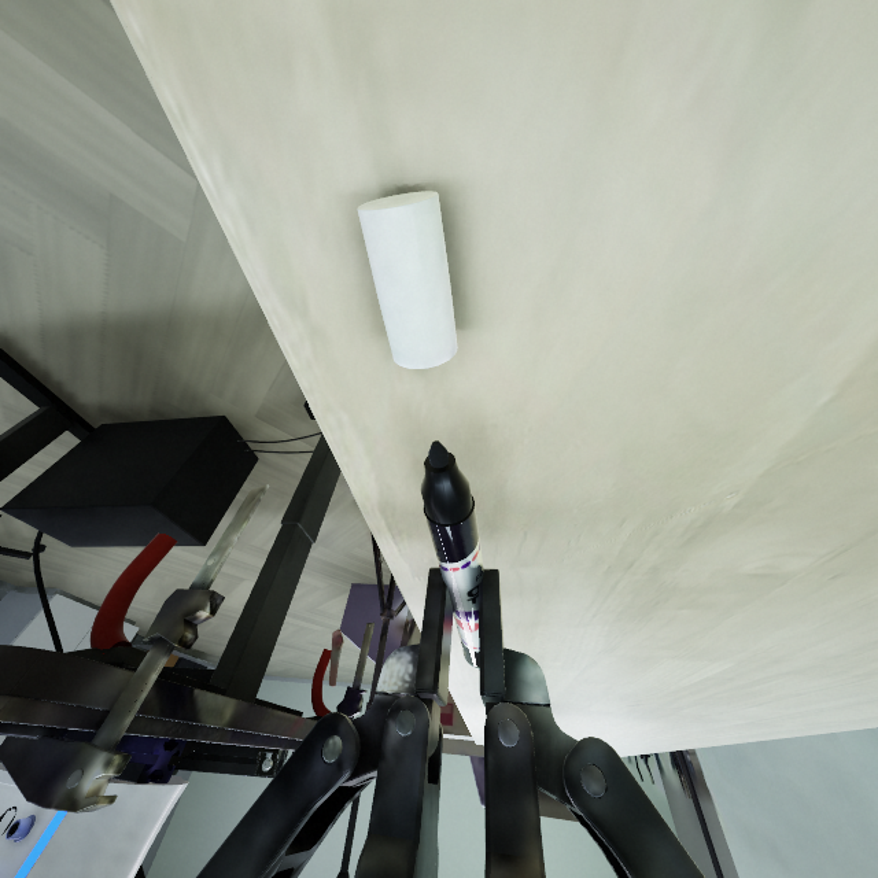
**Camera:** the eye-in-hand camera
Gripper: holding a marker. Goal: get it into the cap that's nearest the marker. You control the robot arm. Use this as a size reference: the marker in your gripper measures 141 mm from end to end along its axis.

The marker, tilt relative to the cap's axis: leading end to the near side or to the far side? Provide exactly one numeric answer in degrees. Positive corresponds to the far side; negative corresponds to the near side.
5
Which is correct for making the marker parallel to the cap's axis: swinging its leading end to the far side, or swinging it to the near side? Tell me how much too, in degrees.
5° to the near side
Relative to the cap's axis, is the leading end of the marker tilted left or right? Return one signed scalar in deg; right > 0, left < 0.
0
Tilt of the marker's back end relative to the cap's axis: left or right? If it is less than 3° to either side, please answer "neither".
neither
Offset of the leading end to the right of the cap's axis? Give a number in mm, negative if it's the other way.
-1.6
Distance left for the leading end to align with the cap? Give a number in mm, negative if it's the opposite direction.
-1.6
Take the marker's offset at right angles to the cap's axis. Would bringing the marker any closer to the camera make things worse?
Yes
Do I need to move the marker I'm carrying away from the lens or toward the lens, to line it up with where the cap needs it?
I need to move it away from the lens.
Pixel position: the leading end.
[435, 442]
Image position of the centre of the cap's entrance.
[425, 351]
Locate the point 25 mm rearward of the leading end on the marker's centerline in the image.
[449, 508]
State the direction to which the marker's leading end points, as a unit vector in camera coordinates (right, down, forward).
[-0.15, -0.77, -0.62]
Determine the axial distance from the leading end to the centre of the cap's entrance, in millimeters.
18.4
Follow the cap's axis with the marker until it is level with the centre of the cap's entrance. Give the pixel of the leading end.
[422, 376]
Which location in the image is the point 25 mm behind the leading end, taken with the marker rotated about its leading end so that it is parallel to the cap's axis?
[447, 502]
